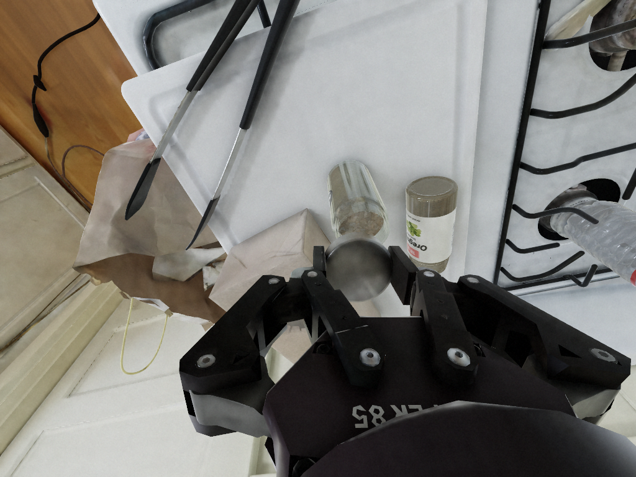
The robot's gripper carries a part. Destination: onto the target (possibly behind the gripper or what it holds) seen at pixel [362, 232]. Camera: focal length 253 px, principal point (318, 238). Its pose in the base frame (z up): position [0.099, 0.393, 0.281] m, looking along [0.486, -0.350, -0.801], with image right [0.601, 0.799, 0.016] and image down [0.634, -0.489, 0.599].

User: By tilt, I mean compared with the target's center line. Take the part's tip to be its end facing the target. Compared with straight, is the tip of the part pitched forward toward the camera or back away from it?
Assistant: The tip is pitched back away from the camera.

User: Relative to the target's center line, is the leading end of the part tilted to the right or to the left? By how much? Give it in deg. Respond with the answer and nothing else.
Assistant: left, 6°

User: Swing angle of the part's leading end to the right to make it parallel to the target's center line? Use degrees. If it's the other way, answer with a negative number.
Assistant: 6

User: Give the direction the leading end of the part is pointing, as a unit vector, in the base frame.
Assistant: [0.27, -0.21, -0.94]

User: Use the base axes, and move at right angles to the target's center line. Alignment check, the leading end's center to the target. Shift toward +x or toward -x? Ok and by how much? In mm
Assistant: -x, 4.2 mm

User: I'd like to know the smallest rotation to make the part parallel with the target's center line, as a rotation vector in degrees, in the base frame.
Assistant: [13, 16, 0]

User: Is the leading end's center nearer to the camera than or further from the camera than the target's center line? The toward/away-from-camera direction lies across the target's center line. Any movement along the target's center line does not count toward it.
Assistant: further

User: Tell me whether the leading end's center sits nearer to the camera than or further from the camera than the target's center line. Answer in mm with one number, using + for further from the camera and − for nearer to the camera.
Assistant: 8.2

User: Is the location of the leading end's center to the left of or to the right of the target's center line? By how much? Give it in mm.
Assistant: left, 9.6 mm
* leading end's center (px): (355, 263)
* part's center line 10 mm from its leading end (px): (358, 269)
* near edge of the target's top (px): (357, 209)
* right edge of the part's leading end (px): (387, 255)
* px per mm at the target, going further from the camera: 1.1
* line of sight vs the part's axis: 25°
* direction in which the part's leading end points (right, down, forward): [-0.03, -0.29, 0.96]
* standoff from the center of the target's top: 21.4 mm
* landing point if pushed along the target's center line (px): (351, 244)
